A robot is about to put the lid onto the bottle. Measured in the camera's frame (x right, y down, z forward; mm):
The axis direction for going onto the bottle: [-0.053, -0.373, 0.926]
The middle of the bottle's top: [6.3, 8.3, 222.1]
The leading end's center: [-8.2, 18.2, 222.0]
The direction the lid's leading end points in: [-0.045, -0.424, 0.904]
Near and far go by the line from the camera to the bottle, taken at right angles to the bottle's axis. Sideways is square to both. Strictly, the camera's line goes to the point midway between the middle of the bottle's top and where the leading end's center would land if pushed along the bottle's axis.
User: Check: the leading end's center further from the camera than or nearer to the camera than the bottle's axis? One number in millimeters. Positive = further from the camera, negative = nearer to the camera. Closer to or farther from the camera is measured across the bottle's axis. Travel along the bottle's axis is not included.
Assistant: 7.7

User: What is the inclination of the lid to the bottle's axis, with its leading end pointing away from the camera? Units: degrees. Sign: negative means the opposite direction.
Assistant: -3

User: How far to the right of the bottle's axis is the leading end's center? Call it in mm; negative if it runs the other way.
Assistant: -15.6

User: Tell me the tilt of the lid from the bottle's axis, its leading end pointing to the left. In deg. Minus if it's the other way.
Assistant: -1
